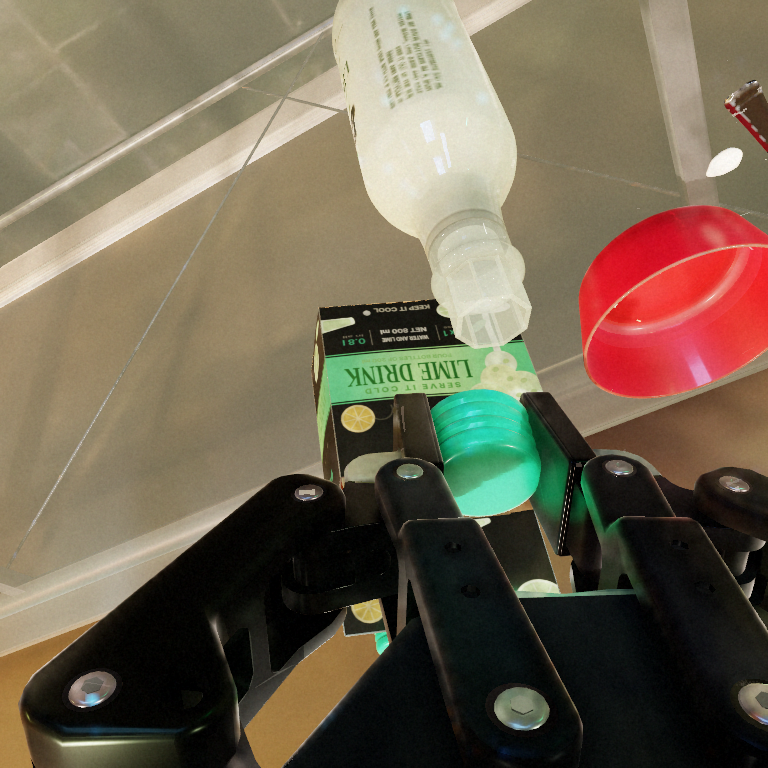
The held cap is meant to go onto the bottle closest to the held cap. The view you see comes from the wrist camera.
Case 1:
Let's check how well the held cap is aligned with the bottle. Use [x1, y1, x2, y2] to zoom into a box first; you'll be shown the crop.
[310, 210, 660, 560]
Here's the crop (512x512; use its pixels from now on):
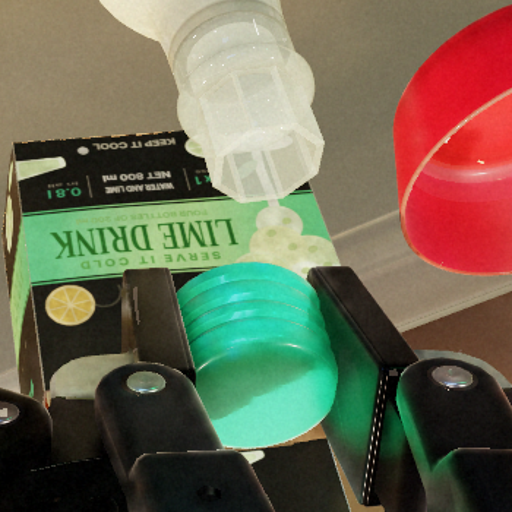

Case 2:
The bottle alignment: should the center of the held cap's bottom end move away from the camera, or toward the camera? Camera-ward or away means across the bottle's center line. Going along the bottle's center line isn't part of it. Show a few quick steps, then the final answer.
Leading end at (240, 317), bottle at (267, 164)
Gap along the axis ≈ 26.3 mm
Pushed straight on, it lands at (206, 196)
Its miss has a component of 12.1 px away from the camera
Scale that way ≈ 3.66 px/mm
Offset = 12.1 / 3.66 = 3.3 mm
Answer: toward

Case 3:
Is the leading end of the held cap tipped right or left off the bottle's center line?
right

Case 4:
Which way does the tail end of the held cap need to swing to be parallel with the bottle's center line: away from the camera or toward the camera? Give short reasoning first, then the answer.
Leading end at (240, 317)
10 mm back along its center line: (249, 363)
If it were straight, that would be at (255, 369)
The difference has a component of 6.5 px toward the camera
At about 3.26 px/mm, that's 6.5 / 3.26 = 2.0 mm
Its tail end leans asin(2.0 / 10) = 12° that way, so its leading end points away from the camera
Answer: away
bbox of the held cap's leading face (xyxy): [161, 258, 320, 370]
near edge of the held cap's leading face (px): (222, 261)
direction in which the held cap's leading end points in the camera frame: [-0.04, -0.67, 0.75]
